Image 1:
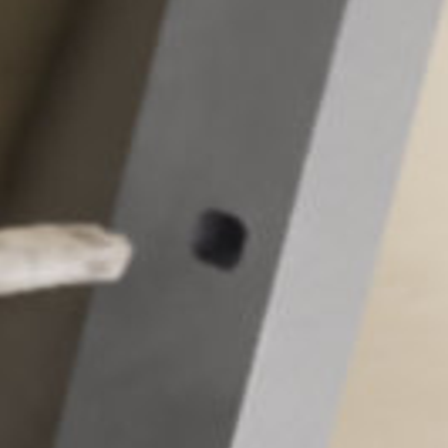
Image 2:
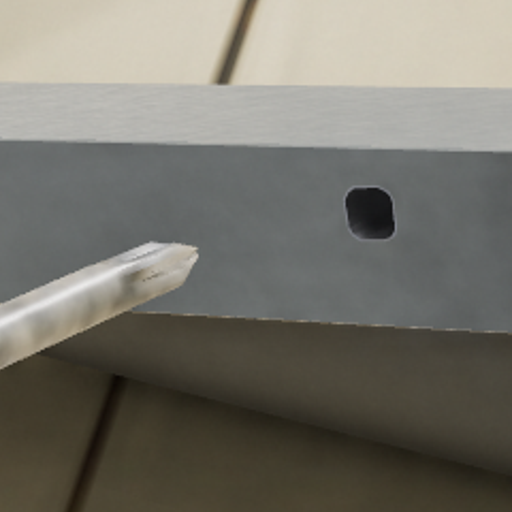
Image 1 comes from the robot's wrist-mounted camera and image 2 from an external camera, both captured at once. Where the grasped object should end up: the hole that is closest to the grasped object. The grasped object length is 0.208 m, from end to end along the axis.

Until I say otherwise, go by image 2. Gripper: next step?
Shift the grasped object 4.6 mm down in the image. Then slide it straight in.
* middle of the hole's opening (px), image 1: (218, 239)
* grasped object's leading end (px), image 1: (126, 250)
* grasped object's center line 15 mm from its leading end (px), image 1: (55, 259)
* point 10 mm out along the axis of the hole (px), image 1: (179, 243)
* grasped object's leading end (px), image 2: (193, 252)
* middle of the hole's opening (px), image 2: (370, 213)
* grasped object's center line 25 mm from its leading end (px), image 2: (49, 316)
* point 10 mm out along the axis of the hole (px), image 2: (323, 237)
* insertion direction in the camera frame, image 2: [0.52, -0.31, 0.80]
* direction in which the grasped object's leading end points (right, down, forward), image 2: [0.51, -0.29, 0.81]
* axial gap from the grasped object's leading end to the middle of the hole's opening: 31.7 mm
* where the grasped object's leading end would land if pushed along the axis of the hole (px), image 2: (352, 176)
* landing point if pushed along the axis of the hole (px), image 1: (256, 237)
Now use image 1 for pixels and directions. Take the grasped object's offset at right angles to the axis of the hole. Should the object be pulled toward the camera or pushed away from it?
pushed
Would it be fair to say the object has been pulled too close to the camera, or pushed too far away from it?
pulled
